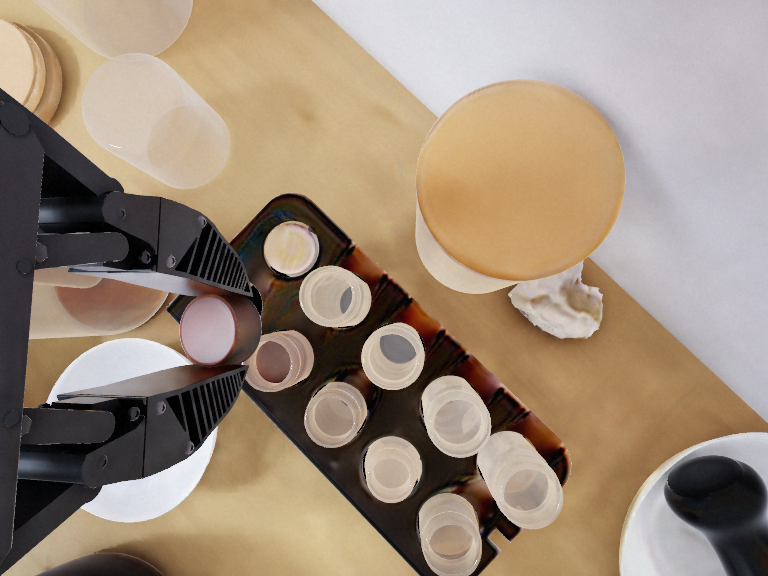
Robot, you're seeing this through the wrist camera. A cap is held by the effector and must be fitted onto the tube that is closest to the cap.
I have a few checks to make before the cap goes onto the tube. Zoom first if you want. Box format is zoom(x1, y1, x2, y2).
zoom(150, 210, 350, 410)
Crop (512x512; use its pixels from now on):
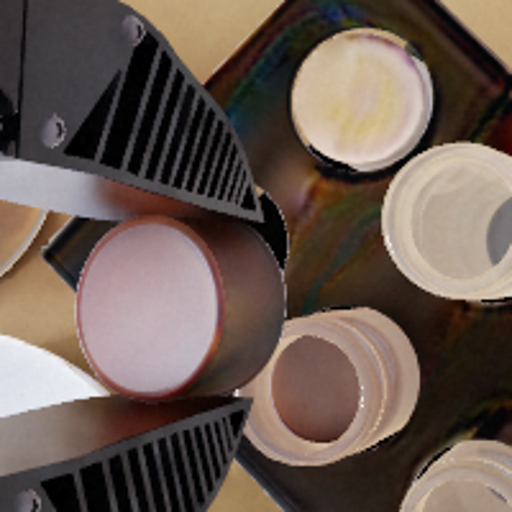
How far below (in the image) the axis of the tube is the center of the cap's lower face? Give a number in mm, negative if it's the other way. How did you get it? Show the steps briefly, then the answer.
Leading end at [210, 305], tube at [300, 393]
Gap along the axis ≈ 14.9 mm
Pushed straight on, it lands at [244, 303]
Its miss has a component of 99.4 px up in the image
Scale that way ≈ 5.5 px/mm
Offset = 99.4 / 5.5 = 18.1 mm
Answer: -18.1
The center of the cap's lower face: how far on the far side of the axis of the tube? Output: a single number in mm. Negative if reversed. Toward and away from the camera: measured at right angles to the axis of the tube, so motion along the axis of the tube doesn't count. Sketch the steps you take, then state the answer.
Leading end at [210, 305], tube at [300, 393]
Gap along the axis ≈ 14.9 mm
Pushed straight on, it lands at [244, 303]
Its miss has a component of 41.8 px away from the camera
Scale that way ≈ 5.38 px/mm
Offset = 41.8 / 5.38 = 7.8 mm
Answer: 7.8
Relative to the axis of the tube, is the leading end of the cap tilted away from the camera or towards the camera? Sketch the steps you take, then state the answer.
Leading end at [210, 305]
10 mm back along its center line: [168, 306]
If it were straight, that would be at [183, 306]
The difference has a component of 15.9 px away from the camera
At about 6.08 px/mm, that's 15.9 / 6.08 = 2.6 mm
Its rear end leans asin(2.6 / 10) = 15° that way, so its leading end points towards the camera
Answer: towards
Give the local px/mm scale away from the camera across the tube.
5.4
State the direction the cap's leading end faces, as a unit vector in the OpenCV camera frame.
[0.33, 0.07, 0.94]
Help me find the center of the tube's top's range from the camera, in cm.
20.6 cm
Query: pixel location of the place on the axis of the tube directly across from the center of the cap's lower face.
[270, 403]
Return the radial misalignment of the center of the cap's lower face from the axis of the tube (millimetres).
19.7
